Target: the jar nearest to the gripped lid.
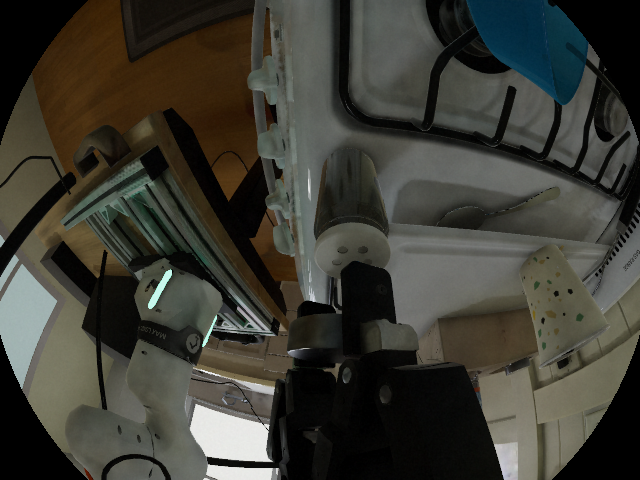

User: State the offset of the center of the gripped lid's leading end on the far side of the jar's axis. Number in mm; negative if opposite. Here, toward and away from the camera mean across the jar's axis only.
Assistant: +12.5
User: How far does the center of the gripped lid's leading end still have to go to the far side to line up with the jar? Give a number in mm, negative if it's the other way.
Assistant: -12.5
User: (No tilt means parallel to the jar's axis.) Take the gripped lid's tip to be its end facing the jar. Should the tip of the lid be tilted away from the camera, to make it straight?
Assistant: Yes
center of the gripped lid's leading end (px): [336, 328]
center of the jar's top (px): [352, 259]
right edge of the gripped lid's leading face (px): [383, 328]
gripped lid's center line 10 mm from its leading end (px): [335, 349]
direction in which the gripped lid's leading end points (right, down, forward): [0.06, -0.78, 0.62]
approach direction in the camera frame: [0.08, -0.71, 0.70]
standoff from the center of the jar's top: 32.1 mm
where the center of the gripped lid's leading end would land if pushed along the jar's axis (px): [338, 274]
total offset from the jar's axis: 14.4 mm
